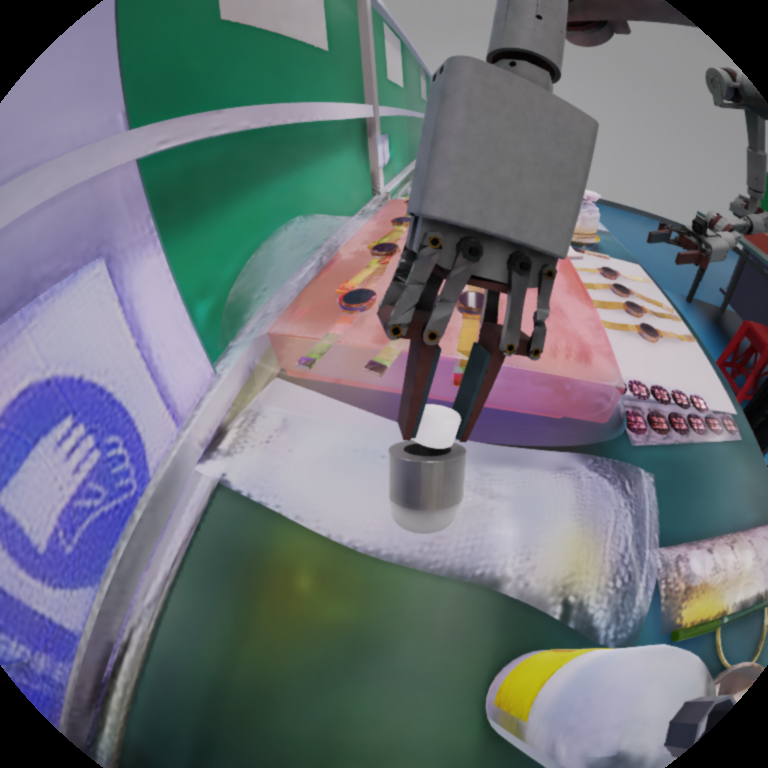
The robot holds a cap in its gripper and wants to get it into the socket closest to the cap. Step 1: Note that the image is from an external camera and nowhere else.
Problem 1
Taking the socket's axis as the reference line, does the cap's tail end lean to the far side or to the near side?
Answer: Near side
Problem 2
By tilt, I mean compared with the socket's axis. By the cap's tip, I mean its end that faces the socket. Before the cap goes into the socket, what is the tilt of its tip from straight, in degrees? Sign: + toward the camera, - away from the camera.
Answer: -9.6°
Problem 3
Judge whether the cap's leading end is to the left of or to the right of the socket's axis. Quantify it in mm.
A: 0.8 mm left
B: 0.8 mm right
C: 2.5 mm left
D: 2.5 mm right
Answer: D
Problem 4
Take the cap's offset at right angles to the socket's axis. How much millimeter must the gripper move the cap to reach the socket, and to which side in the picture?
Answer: 2.5 mm to the left
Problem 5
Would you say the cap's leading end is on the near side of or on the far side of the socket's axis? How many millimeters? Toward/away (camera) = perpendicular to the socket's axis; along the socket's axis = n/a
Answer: Can't tell exactly from this view: somewhere between 7.0 mm to the near side and 3.0 mm to the far side. A closer look or another angle would help.
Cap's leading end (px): [431, 438]
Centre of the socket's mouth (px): [427, 449]
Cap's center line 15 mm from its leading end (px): [436, 416]
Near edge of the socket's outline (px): [427, 456]
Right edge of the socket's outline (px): [451, 449]
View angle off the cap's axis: 66.5°
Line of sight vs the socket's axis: 73.7°
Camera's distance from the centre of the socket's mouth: 21.2 cm
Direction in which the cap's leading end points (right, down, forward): [-0.16, 0.95, 0.27]
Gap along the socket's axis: 7.7 mm
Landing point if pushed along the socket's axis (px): [431, 449]
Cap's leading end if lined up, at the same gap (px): [427, 437]
